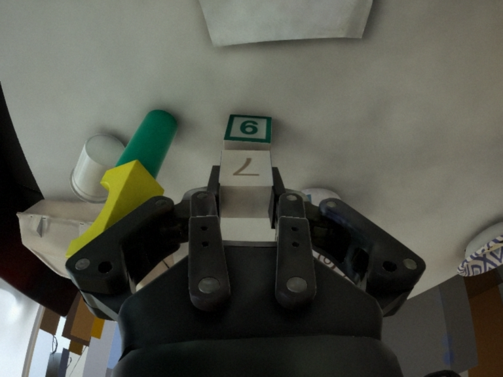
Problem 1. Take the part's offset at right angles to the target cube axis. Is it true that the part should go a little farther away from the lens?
No

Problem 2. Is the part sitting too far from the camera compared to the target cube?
Yes

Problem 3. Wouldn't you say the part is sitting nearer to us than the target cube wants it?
No

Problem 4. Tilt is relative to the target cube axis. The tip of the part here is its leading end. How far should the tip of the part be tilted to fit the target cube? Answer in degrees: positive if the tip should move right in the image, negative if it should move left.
+5°
